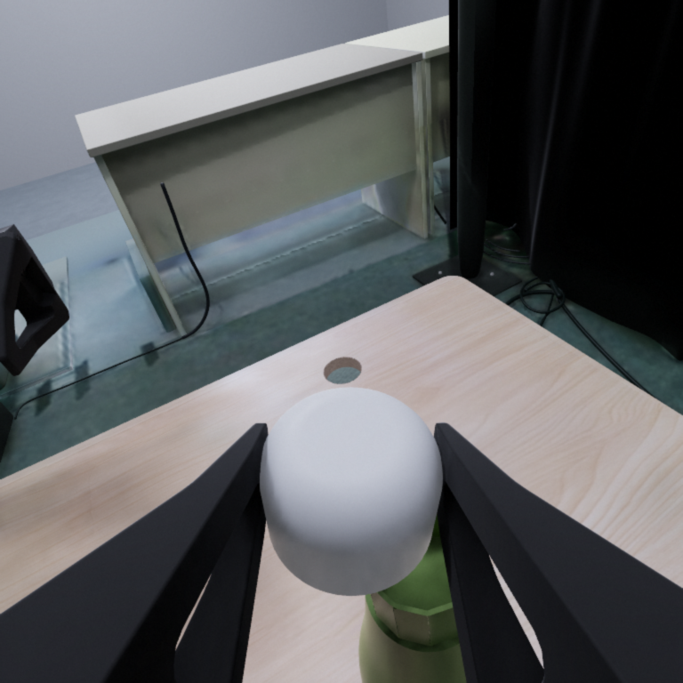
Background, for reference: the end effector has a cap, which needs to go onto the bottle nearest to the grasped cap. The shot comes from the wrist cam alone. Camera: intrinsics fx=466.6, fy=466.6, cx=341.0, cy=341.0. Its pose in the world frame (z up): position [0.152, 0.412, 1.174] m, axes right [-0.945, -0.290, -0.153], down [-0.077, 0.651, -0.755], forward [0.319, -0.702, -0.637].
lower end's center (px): [350, 509]
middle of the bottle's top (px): [419, 548]
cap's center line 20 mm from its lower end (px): [351, 463]
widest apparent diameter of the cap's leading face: 166 px
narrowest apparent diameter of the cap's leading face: 152 px
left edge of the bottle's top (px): [359, 558]
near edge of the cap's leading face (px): [360, 596]
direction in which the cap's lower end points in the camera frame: [0.00, 0.77, 0.64]
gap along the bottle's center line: 30.9 mm
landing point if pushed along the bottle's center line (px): [364, 562]
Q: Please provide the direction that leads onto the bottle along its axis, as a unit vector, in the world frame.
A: [0.00, 0.00, -1.00]
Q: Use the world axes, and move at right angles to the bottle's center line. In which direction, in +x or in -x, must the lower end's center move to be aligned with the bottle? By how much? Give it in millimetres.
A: 15.5 mm -x
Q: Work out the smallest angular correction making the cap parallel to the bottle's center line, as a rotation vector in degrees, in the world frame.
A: [-3, 8, 0]
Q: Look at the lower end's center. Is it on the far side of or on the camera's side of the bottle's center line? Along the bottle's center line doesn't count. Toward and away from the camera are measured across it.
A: camera's side
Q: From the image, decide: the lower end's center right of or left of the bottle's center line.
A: left
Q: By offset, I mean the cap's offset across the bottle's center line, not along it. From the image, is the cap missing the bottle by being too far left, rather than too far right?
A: Yes
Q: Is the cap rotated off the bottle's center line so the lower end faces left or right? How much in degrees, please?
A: 9° left
